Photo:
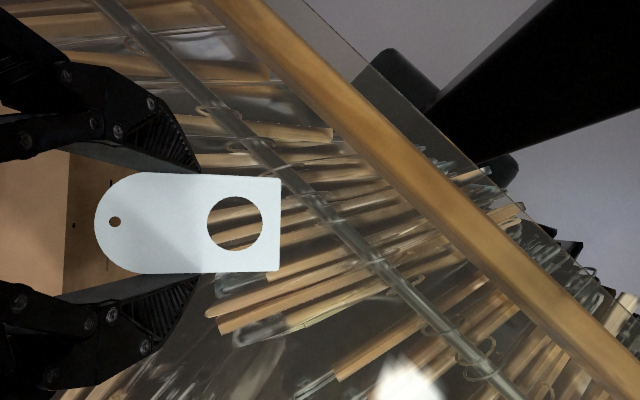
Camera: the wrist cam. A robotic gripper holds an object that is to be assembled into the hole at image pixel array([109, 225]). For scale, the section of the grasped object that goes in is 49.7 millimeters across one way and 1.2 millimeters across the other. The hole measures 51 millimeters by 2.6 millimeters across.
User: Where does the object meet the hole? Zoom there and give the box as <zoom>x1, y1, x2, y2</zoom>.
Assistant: <zoom>0, 40, 350, 390</zoom>
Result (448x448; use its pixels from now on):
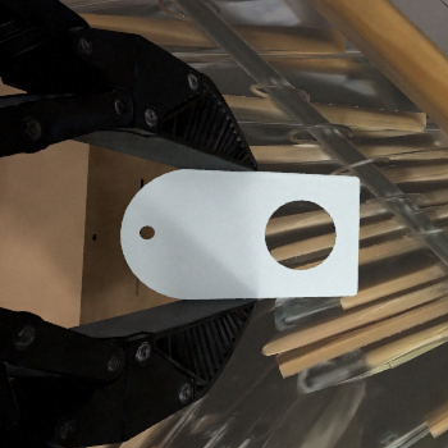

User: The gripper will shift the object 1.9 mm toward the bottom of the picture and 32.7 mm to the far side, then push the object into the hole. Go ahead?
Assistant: No. Swing the object's rear end 13° to the near side, pivoting on its leading end. Then make that move, and push it straight in.

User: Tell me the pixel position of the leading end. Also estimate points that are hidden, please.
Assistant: x=121, y=232

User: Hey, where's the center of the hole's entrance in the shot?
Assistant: x=139, y=237

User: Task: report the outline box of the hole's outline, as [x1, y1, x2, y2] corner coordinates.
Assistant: [135, 178, 143, 297]

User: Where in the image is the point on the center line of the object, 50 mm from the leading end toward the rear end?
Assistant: x=263, y=234

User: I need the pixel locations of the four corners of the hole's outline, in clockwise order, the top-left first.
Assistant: x=141, y=178, x=143, y=179, x=138, y=296, x=135, y=297

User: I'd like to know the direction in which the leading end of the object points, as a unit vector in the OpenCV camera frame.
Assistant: [-0.96, -0.03, -0.29]

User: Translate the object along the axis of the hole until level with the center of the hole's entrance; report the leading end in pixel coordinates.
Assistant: x=96, y=232
